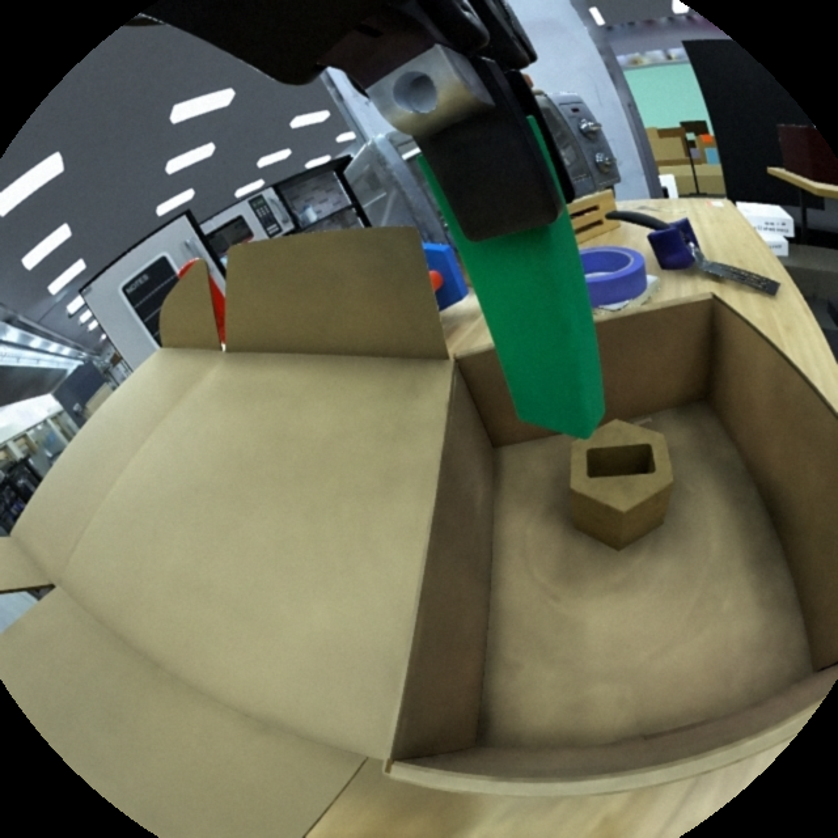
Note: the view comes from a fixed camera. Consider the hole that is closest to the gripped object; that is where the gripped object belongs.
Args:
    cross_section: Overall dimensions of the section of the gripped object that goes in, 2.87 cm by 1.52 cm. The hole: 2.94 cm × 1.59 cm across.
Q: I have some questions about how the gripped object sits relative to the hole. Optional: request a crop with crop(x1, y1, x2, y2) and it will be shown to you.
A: crop(320, 160, 680, 520)
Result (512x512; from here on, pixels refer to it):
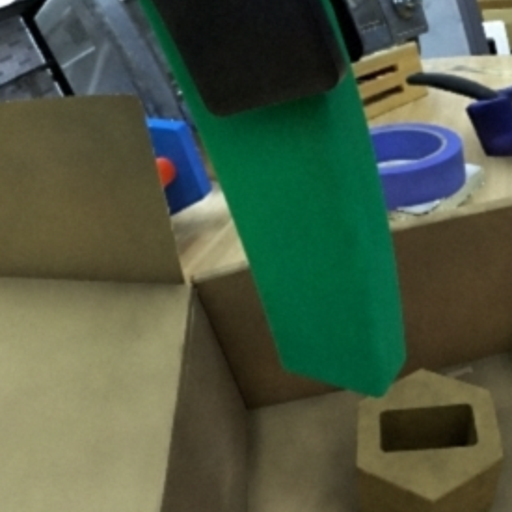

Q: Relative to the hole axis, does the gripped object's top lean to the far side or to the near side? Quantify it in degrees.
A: 0 degrees

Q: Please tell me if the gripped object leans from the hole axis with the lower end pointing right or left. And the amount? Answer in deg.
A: 0 degrees

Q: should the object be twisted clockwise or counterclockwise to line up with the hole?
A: counterclockwise

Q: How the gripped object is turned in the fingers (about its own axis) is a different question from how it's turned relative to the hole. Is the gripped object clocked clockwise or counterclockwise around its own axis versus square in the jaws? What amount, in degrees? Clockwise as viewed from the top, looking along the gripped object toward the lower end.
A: Clockwise, 15 degrees
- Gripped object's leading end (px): (343, 363)
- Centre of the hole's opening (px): (427, 427)
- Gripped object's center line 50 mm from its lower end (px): (294, 166)
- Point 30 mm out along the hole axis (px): (427, 349)
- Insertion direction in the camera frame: [0.40, 0.72, 0.56]
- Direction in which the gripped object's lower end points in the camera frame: [0.40, 0.73, 0.56]

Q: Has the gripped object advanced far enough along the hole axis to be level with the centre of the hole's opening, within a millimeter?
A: No
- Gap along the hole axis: 33 mm
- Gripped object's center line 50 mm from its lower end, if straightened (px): (295, 167)
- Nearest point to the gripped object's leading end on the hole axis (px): (426, 338)
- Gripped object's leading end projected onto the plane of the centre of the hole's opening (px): (357, 448)
